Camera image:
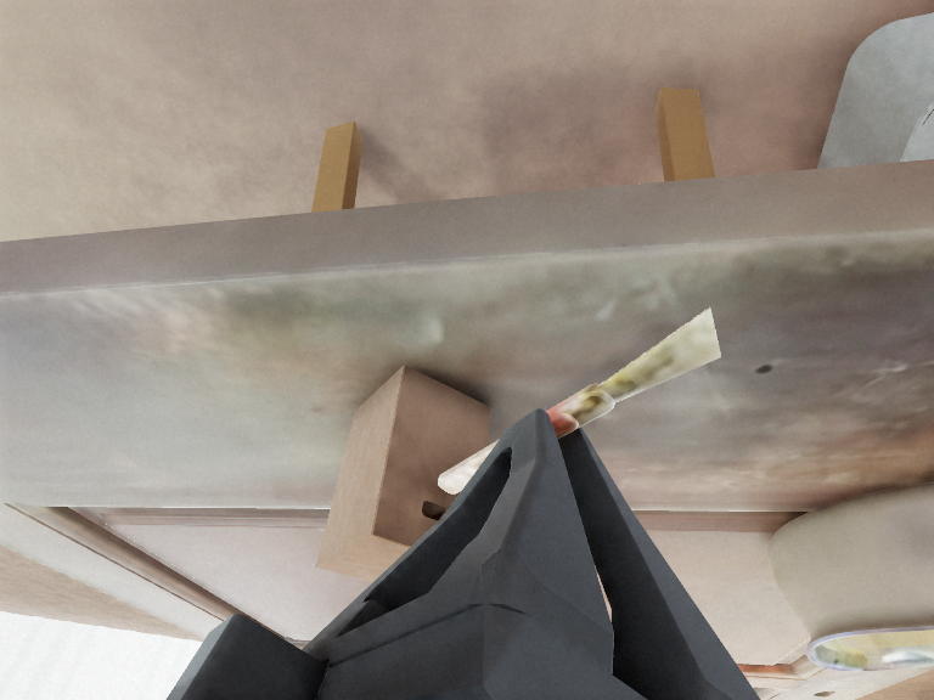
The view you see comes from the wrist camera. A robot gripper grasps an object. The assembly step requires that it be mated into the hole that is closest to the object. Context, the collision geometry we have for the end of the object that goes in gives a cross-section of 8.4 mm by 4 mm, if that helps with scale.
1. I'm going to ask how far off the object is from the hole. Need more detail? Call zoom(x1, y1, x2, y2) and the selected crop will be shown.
zoom(390, 430, 520, 560)
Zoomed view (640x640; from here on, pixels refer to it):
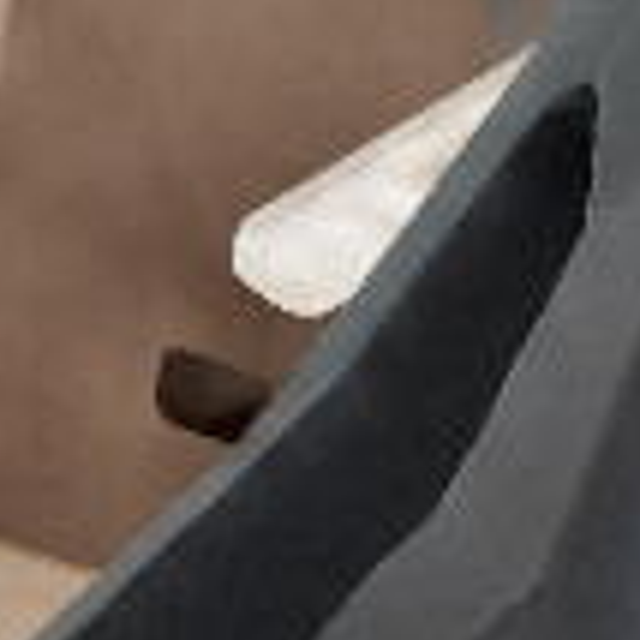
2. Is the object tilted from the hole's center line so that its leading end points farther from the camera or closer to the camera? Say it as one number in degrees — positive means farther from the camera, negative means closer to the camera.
2
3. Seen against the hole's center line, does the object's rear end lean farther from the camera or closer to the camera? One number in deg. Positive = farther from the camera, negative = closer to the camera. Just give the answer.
-2
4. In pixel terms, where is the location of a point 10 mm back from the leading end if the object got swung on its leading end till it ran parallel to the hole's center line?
(347, 227)
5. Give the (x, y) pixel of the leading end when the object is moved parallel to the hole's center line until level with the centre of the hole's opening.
(203, 311)
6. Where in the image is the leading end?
(265, 275)
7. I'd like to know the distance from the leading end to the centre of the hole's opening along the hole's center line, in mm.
8.1
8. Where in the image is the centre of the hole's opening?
(216, 400)
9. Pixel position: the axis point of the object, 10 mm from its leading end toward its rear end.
(345, 230)
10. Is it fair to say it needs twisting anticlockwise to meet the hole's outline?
Yes
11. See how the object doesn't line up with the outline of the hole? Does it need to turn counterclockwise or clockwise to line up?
counterclockwise
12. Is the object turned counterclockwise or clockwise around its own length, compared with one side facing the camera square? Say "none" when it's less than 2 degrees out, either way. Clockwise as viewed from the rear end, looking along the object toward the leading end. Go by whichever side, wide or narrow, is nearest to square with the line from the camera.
Counterclockwise
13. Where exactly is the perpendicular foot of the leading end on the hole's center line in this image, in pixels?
(280, 365)
